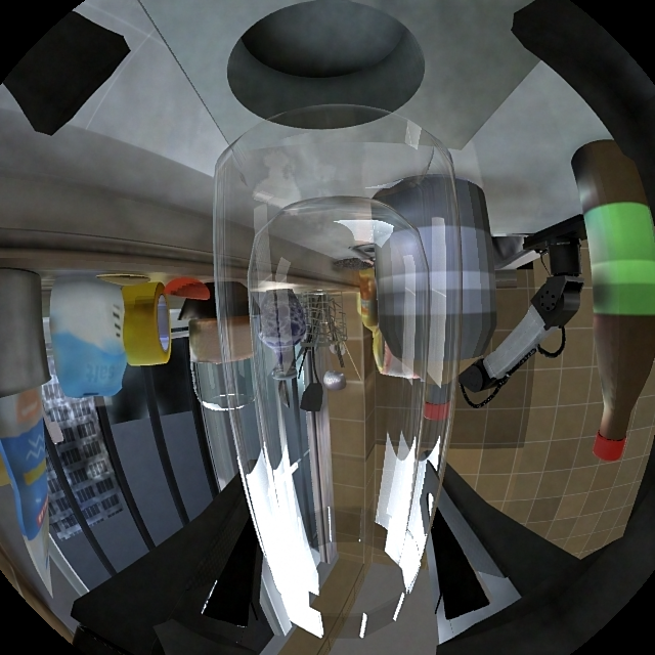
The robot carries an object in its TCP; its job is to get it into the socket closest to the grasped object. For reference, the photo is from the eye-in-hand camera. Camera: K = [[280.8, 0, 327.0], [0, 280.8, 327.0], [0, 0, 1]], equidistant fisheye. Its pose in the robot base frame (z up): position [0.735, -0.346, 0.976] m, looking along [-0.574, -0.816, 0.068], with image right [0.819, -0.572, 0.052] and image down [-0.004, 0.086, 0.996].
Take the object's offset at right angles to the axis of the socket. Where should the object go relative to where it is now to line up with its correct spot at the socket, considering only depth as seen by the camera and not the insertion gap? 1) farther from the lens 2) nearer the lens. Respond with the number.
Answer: 1
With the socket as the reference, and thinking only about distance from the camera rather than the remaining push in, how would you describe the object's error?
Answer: Closer to the camera than the target
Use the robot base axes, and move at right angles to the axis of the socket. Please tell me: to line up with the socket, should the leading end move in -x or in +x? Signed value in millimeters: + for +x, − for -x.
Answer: -1.5
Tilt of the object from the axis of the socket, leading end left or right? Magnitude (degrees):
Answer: 1.1° right
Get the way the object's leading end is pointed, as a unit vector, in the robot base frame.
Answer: [0.06, 0.06, -1.00]
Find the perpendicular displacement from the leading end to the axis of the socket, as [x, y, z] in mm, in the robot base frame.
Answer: [-1.5, -2.3, 0.0]
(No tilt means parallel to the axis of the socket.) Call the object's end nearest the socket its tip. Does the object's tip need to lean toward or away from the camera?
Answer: It needs to lean away from the camera.
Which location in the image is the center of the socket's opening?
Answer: [326, 77]
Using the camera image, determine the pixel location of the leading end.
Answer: [333, 160]
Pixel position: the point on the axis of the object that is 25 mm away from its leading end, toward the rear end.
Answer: [337, 252]
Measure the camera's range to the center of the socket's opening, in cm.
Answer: 10.1 cm
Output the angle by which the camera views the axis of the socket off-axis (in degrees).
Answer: 43.0
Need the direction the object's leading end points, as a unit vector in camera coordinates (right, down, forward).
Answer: [-0.04, -0.99, -0.16]
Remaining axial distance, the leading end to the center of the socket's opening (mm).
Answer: 35.4 mm
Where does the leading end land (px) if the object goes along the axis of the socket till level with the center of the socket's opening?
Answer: [326, 72]
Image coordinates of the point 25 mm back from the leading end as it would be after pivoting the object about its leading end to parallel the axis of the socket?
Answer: [339, 251]
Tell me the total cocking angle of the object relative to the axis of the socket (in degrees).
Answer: 5.2
